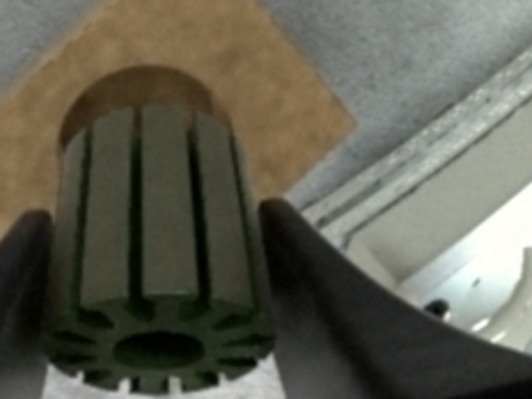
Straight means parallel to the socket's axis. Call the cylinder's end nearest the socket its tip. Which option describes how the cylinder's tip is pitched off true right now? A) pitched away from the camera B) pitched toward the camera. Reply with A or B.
B
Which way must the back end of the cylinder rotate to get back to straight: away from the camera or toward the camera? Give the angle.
Toward the camera, 24°
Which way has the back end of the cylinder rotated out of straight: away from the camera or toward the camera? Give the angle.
Away from the camera, 24°
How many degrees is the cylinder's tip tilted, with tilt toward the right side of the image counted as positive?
13°
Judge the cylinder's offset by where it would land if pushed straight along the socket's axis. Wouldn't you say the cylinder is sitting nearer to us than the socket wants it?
Yes
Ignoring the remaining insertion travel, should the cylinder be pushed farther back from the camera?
Yes.
